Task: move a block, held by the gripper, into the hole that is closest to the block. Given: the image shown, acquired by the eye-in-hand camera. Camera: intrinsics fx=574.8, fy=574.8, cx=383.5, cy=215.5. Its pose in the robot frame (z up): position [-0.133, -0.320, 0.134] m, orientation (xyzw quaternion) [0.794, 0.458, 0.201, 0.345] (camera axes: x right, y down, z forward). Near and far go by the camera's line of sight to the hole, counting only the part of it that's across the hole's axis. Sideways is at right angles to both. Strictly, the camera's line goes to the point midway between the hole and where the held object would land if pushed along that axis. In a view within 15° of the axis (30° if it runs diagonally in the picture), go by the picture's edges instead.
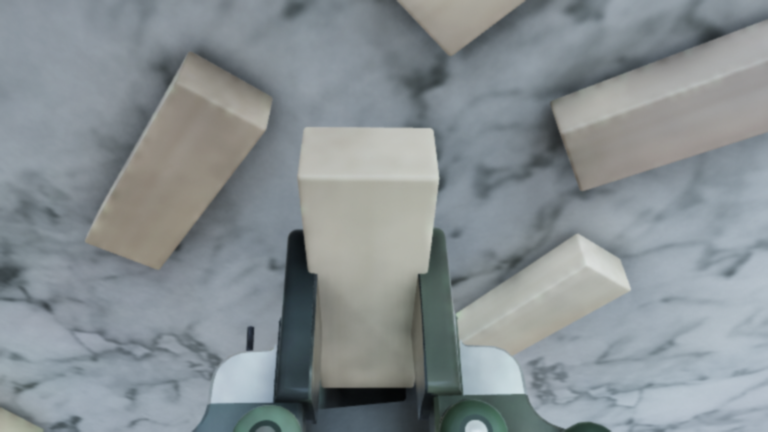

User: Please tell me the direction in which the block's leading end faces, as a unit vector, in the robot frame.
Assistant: [0.86, -0.52, 0.02]
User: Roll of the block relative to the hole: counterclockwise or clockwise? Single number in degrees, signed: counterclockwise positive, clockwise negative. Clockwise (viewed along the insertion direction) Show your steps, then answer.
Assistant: Across its leading end, its midline runs from (322, 364) to (412, 364)
Matched to the hole, that would run from (322, 363) to (412, 365)
So it's rolled about 1° counterclockwise
Final answer: 1
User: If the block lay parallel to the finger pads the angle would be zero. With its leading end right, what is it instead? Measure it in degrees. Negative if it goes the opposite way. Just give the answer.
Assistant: 0
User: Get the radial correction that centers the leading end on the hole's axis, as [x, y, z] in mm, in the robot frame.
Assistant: [-1.1, -3.5, 0.5]
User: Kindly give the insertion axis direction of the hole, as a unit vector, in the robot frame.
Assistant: [0.96, -0.30, 0.00]
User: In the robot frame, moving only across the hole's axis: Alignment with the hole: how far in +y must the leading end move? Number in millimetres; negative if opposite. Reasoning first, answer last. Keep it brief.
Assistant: Move right ≈ -3.5 mm, along [0.27, 0.86, -0.44]
Move away from the camera ≈ 1.2 mm, along [-0.13, -0.42, -0.90]
y: -3.5 × 0.86 + 1.2 × -0.42 = -3.5 mm
Final answer: -3.5
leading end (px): (367, 364)
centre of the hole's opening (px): (361, 379)
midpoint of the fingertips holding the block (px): (367, 248)
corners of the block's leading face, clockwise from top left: (324, 341), (411, 341), (414, 388), (321, 389)
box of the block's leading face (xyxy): [321, 341, 414, 389]
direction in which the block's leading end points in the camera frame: [-0.02, 0.70, 0.72]
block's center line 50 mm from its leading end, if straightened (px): (311, 251)
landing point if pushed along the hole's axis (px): (373, 376)
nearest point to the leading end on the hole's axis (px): (354, 367)
